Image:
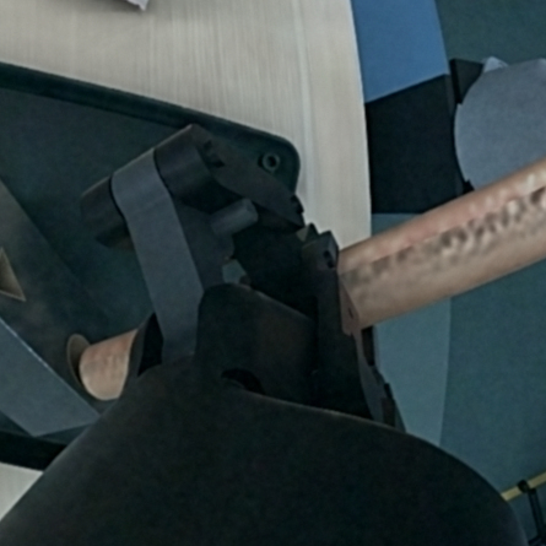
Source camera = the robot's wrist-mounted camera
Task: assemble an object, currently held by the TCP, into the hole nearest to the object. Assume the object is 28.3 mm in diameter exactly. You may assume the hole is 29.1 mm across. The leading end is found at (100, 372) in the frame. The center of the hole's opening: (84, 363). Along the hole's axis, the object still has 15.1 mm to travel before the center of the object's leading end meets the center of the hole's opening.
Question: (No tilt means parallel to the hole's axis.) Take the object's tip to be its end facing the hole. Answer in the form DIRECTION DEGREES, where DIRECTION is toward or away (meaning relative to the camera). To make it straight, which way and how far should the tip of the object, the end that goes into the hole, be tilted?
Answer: toward 22

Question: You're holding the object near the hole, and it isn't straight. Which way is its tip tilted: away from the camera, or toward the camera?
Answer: away

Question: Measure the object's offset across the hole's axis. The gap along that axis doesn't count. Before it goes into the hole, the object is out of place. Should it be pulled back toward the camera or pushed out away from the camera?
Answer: Pushed out

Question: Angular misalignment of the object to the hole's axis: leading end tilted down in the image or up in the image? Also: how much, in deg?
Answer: 0 degrees
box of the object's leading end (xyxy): [78, 344, 121, 400]
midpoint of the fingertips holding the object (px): (327, 296)
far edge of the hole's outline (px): (95, 360)
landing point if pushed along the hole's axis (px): (75, 379)
